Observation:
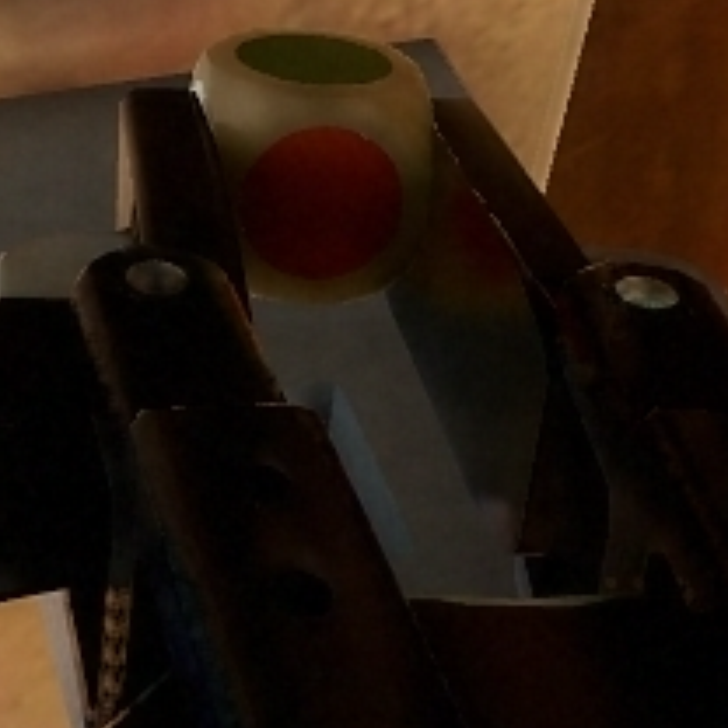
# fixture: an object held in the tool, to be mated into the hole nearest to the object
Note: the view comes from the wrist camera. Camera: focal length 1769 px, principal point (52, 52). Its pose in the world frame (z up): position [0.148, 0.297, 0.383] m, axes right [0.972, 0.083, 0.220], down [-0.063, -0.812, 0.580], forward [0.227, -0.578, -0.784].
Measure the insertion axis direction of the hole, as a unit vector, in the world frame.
[0.10, -1.00, 0.00]
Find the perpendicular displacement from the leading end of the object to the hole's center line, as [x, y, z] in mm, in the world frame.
[-2.2, -0.2, 4.7]
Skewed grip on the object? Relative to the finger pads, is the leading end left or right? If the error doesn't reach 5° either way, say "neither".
neither
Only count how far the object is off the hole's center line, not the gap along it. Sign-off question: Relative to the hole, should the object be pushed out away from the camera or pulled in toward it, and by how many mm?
In toward the camera, 5 mm
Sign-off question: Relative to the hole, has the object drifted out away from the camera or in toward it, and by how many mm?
Out away from the camera, 5 mm
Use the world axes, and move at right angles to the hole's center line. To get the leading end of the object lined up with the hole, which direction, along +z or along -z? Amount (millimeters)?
+z, 5 mm
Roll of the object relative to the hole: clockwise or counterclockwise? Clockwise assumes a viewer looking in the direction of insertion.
Clockwise
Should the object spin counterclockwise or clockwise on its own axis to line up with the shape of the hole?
Counterclockwise
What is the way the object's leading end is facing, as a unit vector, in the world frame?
[-0.04, -0.95, 0.30]
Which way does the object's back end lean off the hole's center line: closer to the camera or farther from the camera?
Farther
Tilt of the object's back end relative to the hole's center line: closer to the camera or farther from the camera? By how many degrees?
Farther, 19°
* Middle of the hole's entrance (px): (268, 482)
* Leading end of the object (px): (292, 261)
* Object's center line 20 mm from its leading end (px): (311, 68)
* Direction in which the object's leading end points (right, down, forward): [-0.05, 0.95, 0.31]
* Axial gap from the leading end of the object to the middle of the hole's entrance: 27 mm
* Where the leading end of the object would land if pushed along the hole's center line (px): (274, 445)
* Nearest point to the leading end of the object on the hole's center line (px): (286, 297)
